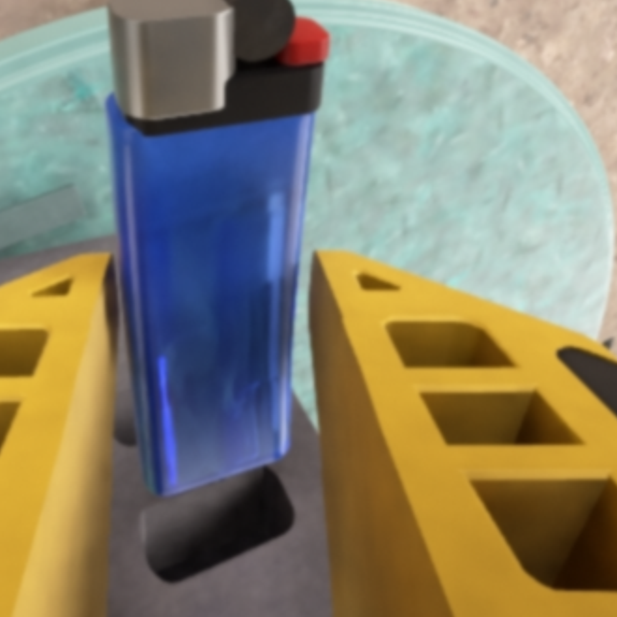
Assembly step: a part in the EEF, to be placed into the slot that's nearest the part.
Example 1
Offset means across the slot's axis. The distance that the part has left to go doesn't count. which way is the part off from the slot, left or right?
left

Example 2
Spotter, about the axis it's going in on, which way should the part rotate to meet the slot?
Counterclockwise

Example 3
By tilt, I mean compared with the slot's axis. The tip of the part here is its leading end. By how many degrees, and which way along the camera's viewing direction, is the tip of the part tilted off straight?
1.6° away from the camera

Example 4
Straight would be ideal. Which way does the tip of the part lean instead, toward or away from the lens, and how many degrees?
Away from the lens, 1.6°

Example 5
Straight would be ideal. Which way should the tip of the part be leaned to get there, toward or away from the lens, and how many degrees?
Toward the lens, 1.6°
